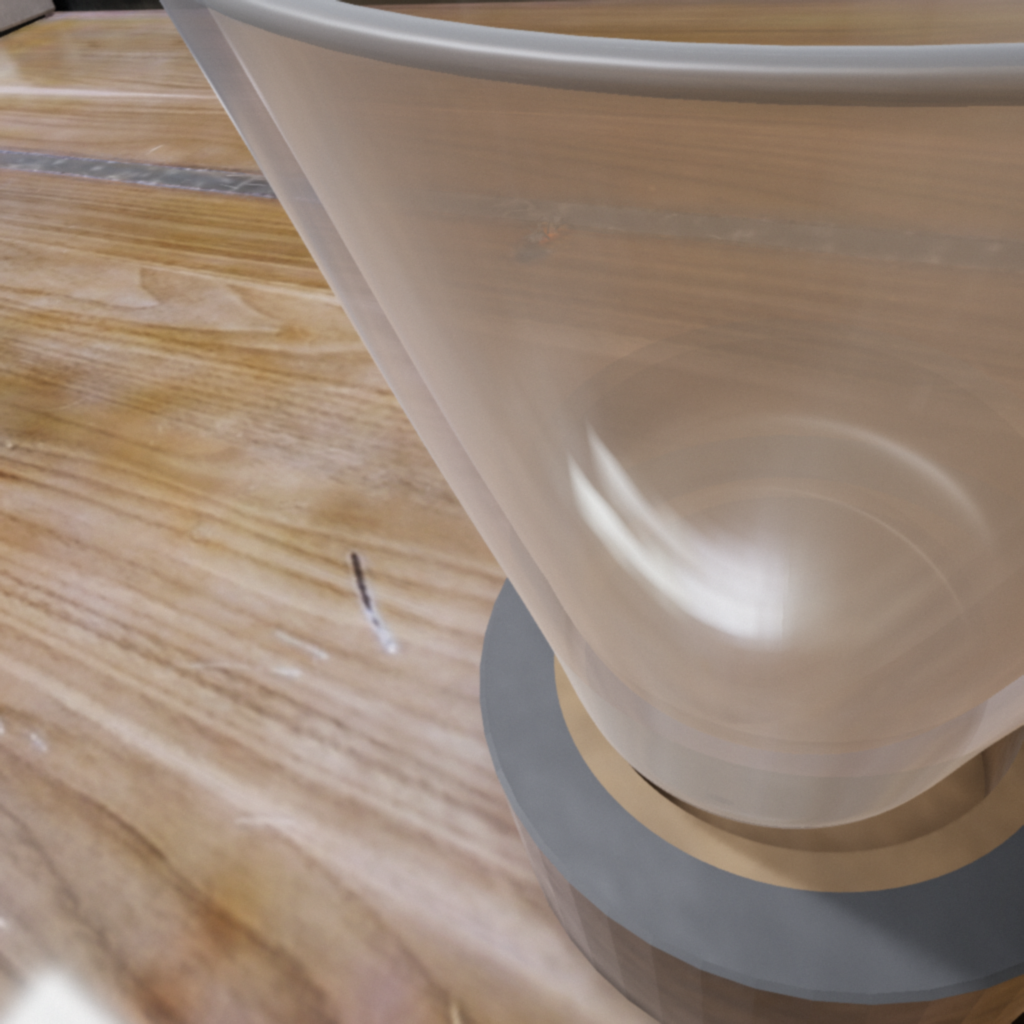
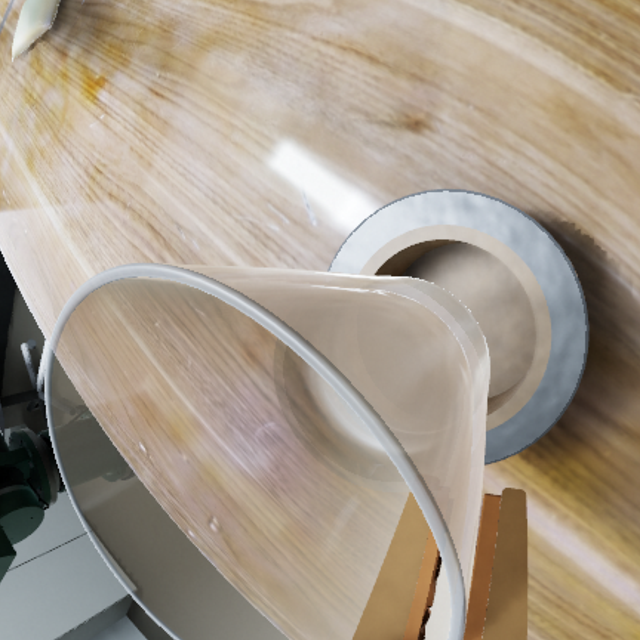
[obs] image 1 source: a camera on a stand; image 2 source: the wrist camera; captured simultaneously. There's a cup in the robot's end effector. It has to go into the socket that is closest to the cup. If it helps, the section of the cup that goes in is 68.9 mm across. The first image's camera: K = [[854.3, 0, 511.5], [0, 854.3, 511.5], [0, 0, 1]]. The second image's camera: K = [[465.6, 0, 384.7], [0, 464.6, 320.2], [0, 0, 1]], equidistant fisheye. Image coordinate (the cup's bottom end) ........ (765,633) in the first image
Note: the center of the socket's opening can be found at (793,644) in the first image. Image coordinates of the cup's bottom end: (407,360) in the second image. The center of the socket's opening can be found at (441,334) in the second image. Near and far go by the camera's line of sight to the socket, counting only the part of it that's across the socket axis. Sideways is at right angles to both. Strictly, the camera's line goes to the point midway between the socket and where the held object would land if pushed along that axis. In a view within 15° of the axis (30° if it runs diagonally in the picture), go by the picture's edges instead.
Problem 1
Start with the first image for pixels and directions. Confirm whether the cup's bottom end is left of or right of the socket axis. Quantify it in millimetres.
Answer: left, 4.4 mm

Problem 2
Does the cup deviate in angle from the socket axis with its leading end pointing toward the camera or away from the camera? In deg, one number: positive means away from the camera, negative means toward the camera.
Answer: 5.4

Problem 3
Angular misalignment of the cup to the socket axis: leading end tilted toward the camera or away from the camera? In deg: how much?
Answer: away, 5.4°

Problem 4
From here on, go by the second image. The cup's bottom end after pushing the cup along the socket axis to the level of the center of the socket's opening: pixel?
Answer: (421,352)

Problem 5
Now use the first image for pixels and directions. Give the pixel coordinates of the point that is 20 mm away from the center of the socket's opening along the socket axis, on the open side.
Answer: (801,568)

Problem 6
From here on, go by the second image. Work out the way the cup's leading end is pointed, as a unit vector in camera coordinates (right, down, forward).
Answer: [0.38, -0.22, 0.90]

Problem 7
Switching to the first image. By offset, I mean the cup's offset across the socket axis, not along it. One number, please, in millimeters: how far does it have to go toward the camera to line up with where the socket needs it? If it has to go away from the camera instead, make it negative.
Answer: -9.8 mm

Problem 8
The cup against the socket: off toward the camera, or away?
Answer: toward the camera

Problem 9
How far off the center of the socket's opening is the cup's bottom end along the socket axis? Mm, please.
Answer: 15.6 mm

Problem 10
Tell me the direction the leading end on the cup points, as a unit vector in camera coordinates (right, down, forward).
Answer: [0.14, 0.62, 0.77]

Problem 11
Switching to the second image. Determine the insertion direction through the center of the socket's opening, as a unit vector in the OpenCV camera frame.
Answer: [0.40, -0.12, 0.91]

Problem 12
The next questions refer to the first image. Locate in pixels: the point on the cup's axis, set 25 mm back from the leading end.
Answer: (782,535)

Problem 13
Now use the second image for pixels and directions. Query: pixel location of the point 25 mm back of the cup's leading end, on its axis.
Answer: (379,384)

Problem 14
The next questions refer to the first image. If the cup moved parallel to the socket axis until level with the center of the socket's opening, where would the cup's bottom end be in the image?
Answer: (761,690)
